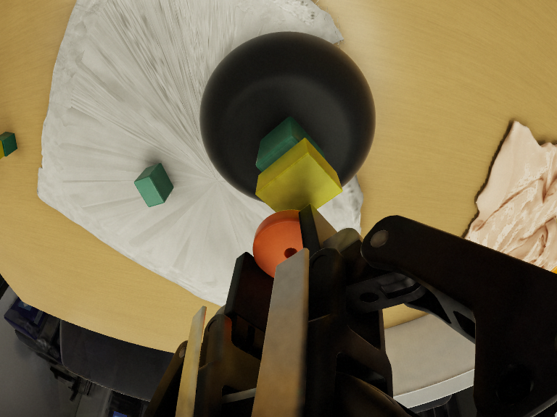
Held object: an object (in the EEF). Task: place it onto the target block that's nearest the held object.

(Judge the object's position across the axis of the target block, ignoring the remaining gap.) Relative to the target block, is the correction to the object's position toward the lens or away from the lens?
Toward the lens
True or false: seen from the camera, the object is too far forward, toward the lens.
False
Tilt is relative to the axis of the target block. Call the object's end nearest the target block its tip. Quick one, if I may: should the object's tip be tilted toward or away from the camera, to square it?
Toward
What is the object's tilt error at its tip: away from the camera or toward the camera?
The tip is off by 10° away from the camera.
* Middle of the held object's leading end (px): (290, 240)
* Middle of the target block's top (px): (299, 192)
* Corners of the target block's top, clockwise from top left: (254, 194), (308, 151), (344, 191), (291, 227)
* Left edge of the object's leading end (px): (255, 242)
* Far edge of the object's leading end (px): (292, 268)
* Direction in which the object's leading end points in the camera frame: [0.03, -0.44, 0.90]
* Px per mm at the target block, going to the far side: 1.6
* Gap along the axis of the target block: 17.4 mm
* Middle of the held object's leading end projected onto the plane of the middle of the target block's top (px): (290, 219)
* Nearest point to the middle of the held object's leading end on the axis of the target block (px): (301, 213)
